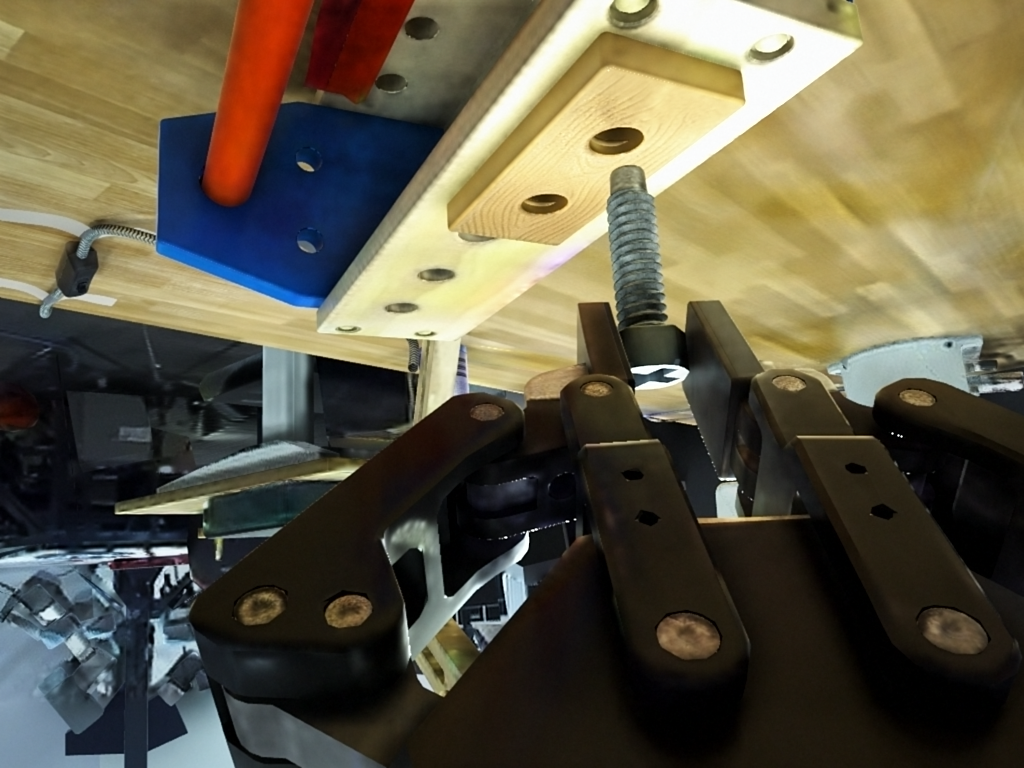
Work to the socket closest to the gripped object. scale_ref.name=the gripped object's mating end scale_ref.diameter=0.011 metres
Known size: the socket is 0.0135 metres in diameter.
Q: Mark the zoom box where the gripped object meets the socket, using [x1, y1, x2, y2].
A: [440, 0, 800, 360]
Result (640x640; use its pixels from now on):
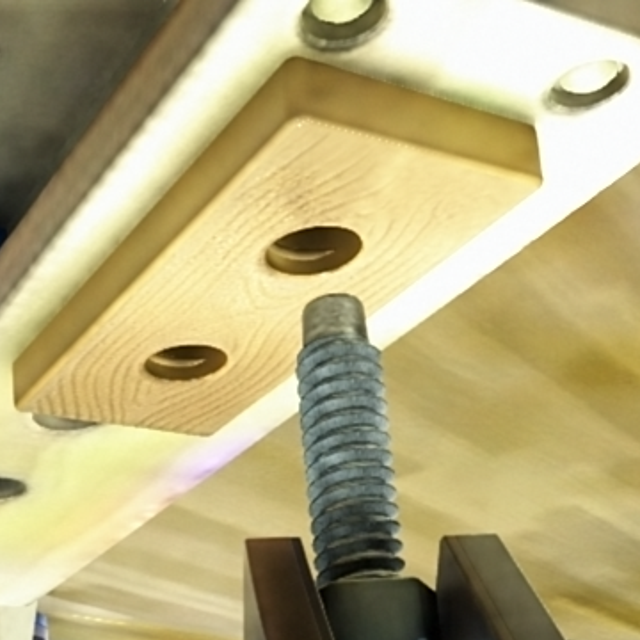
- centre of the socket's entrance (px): (313, 252)
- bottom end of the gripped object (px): (332, 307)
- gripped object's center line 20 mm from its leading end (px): (346, 443)
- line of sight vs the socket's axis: 61.1 degrees
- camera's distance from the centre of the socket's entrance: 20.4 cm
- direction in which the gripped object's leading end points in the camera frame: [-0.05, -0.96, 0.27]
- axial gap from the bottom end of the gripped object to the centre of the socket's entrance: 11.4 mm
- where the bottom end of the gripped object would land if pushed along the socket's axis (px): (323, 230)
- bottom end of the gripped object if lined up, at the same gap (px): (322, 327)
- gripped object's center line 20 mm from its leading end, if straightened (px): (348, 447)

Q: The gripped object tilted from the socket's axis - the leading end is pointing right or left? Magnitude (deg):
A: 0.5 degrees right

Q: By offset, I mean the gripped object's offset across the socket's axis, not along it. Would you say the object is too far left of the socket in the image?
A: No

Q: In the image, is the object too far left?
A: No

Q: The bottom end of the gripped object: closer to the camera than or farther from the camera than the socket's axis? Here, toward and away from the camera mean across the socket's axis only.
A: closer

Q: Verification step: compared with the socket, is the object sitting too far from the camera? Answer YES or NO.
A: NO

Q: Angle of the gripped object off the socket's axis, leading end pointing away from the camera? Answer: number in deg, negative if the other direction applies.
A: 3.4

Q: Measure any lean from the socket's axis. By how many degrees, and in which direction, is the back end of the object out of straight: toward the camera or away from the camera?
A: 3.4°, toward the camera
